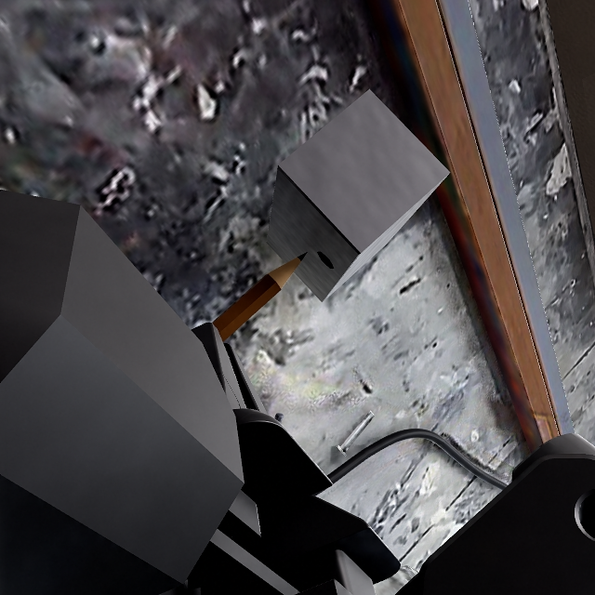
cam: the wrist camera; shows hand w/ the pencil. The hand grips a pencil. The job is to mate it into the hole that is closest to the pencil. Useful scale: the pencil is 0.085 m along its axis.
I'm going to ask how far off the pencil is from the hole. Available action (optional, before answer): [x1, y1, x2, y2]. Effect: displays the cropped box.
[230, 190, 360, 320]
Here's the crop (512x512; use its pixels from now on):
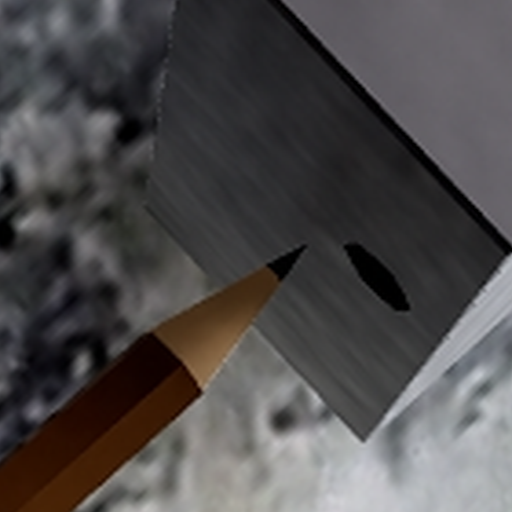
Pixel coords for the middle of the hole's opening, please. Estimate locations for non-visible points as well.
(377,277)
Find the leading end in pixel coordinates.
(308,243)
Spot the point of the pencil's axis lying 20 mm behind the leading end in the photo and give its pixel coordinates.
(127,404)
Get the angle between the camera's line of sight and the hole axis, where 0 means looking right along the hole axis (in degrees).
74
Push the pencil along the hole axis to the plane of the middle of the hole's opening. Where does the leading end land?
(337,217)
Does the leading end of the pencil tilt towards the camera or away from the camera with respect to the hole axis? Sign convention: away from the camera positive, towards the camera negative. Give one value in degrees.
0
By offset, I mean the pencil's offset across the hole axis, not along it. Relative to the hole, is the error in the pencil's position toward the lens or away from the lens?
Toward the lens
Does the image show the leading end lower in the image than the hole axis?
No
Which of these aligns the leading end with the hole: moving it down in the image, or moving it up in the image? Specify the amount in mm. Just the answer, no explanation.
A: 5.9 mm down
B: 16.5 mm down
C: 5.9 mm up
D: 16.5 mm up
A
